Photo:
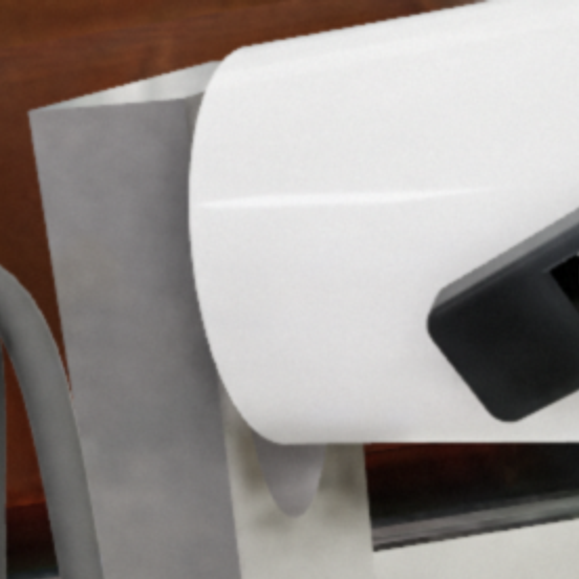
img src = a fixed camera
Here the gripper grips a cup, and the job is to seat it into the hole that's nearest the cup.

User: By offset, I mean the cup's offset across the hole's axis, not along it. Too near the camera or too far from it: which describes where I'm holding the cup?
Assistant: Too near the camera.

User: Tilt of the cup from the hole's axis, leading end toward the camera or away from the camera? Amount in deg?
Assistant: 7° away

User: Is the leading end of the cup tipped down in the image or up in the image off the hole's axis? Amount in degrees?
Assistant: 1° down
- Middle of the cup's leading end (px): [268, 250]
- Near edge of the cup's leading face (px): [188, 250]
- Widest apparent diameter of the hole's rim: 373 px
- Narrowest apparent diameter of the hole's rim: 90 px
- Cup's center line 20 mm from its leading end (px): [379, 240]
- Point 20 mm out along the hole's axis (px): [391, 330]
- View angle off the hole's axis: 76°
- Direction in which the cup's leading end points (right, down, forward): [-0.94, 0.00, 0.34]
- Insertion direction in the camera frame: [-0.98, 0.00, 0.22]
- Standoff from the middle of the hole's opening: 6 mm
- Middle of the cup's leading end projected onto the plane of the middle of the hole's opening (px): [232, 252]
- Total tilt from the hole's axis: 7°
